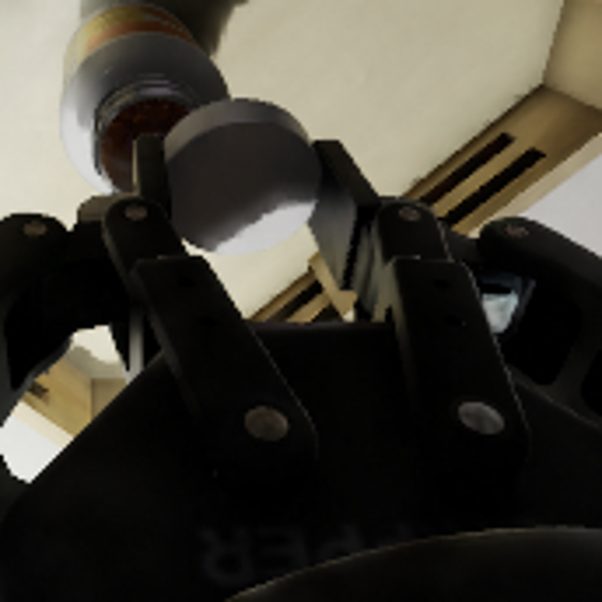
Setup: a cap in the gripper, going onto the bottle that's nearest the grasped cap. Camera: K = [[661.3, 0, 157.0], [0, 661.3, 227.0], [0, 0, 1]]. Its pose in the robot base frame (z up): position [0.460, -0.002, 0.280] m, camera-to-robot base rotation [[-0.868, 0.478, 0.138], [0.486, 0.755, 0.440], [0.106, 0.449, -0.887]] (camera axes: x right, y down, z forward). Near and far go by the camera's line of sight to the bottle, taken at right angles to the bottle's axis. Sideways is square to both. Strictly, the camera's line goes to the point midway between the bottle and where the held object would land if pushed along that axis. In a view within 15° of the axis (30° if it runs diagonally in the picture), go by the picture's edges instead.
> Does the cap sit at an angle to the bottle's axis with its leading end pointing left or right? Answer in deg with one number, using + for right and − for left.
8
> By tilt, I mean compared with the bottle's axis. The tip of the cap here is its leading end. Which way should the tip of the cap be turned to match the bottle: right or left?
Left
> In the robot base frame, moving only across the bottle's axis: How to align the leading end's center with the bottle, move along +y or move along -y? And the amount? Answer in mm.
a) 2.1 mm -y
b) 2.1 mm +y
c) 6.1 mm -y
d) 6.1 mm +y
c
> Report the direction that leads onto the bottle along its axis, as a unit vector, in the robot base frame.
[0.00, 0.00, -1.00]
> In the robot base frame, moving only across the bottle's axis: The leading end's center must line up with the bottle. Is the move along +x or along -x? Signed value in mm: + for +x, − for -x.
17.3
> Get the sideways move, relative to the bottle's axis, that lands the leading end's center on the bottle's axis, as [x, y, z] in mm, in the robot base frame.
[17.3, -6.1, 0.0]
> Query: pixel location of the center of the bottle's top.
[155, 152]
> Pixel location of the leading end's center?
[234, 168]
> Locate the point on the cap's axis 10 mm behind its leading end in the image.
[239, 191]
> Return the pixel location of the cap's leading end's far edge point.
[257, 225]
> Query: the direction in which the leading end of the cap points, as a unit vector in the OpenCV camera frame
[-0.04, -0.62, 0.78]
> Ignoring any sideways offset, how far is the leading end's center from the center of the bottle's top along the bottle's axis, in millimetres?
Hard to tell from this far: about 11 to 32 mm. A closer look would settle it.
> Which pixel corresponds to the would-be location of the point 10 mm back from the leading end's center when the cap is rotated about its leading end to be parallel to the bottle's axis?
[242, 184]
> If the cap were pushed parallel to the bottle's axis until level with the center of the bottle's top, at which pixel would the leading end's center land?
[217, 139]
